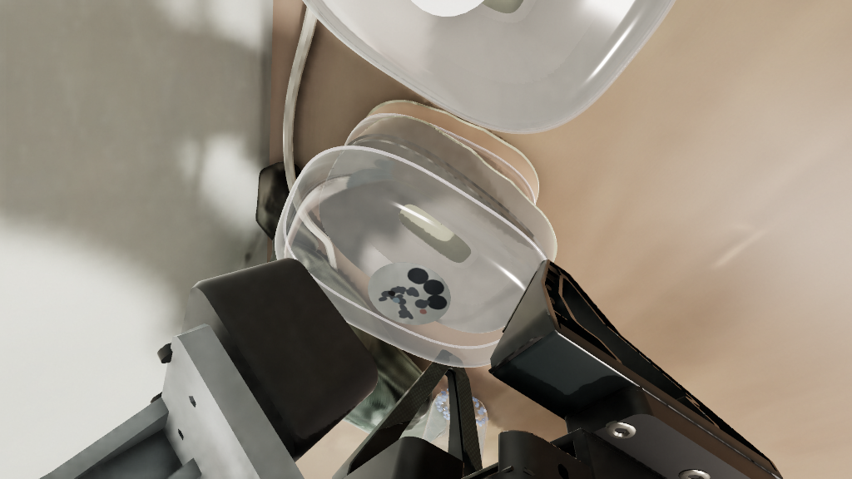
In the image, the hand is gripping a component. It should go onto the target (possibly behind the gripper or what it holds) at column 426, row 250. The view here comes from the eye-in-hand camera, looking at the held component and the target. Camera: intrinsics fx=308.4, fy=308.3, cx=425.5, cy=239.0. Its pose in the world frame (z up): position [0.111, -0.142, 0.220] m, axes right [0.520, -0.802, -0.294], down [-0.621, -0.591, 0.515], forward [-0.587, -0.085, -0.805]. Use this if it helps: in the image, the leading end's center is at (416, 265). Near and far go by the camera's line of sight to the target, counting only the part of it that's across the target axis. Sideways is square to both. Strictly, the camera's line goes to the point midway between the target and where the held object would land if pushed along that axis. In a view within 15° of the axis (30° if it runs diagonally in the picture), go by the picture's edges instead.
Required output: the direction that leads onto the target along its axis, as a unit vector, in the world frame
[0.00, 0.00, -1.00]

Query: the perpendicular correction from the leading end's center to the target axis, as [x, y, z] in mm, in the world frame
[-1.6, -0.8, 0.0]

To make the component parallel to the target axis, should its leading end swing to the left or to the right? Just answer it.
Right

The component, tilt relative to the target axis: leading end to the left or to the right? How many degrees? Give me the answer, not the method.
8.9° left

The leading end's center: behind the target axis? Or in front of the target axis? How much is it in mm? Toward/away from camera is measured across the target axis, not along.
1.7 mm in front

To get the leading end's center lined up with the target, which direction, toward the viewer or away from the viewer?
Away

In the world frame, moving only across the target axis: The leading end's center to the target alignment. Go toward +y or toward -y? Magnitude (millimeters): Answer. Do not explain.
0.8 mm -y

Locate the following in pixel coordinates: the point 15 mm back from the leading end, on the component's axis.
(411, 285)

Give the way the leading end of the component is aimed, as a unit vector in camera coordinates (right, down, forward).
[0.14, -0.55, 0.83]

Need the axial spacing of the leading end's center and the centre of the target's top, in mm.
17.0

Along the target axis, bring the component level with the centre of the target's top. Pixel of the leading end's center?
(426, 247)

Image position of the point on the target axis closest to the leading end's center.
(416, 268)
